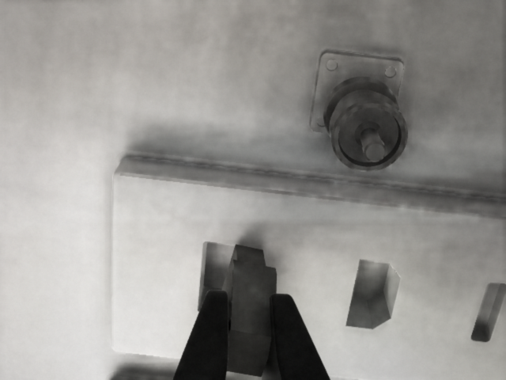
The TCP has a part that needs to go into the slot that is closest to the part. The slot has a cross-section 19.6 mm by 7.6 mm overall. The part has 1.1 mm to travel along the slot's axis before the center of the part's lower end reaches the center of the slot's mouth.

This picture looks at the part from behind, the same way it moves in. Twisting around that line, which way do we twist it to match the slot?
Counterclockwise.

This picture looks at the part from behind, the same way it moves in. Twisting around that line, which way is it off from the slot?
Clockwise.

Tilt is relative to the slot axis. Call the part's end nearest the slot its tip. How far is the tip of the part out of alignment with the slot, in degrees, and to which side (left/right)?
7 degrees, left

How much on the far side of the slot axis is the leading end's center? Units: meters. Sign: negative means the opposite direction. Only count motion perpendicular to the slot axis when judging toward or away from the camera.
-0.0012

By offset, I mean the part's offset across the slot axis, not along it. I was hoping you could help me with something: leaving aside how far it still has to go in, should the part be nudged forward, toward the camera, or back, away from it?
back

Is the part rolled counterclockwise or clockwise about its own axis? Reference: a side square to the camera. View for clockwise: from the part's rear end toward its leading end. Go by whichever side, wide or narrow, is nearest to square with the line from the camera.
Clockwise

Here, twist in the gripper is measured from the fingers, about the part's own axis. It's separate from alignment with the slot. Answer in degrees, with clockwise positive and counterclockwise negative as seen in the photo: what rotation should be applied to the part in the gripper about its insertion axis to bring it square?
-9°
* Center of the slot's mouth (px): (216, 279)
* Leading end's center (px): (238, 281)
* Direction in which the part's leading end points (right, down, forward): [-0.08, -0.41, 0.91]
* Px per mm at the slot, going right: 4.3
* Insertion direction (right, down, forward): [0.05, -0.42, 0.91]
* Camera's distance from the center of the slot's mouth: 14.3 cm
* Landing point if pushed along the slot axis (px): (239, 278)
